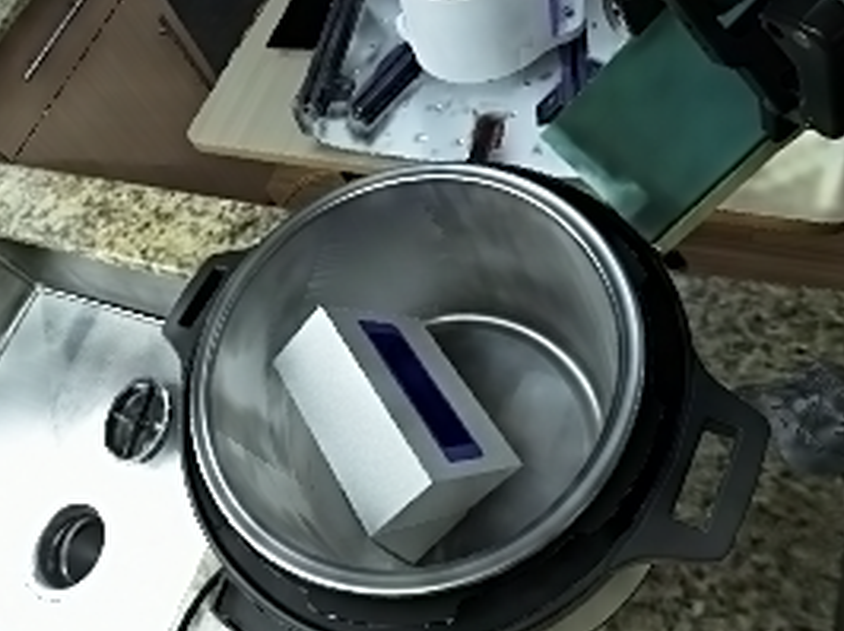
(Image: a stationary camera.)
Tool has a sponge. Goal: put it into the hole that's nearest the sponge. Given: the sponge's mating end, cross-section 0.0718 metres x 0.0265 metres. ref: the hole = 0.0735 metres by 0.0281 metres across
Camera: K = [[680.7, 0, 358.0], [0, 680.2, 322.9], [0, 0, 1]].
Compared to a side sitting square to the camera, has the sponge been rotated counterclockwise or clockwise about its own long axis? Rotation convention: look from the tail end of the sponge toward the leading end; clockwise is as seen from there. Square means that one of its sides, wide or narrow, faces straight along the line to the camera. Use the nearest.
Clockwise
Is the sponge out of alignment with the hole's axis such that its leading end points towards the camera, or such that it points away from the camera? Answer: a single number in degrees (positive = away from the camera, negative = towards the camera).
-4
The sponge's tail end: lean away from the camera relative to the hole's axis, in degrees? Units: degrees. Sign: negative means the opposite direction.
+4
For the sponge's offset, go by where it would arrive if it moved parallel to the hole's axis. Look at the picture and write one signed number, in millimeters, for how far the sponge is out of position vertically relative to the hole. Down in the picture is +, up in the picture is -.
-4.7 mm
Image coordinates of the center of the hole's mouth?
(419, 386)
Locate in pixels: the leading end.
(599, 194)
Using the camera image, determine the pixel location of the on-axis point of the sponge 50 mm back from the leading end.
(694, 102)
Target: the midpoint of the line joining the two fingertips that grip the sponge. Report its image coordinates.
(726, 84)
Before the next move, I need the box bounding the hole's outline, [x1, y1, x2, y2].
[367, 331, 474, 447]
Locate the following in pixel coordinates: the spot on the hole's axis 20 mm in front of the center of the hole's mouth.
(445, 361)
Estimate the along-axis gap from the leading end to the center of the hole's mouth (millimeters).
126.6 mm
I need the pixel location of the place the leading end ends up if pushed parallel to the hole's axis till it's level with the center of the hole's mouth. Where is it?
(414, 379)
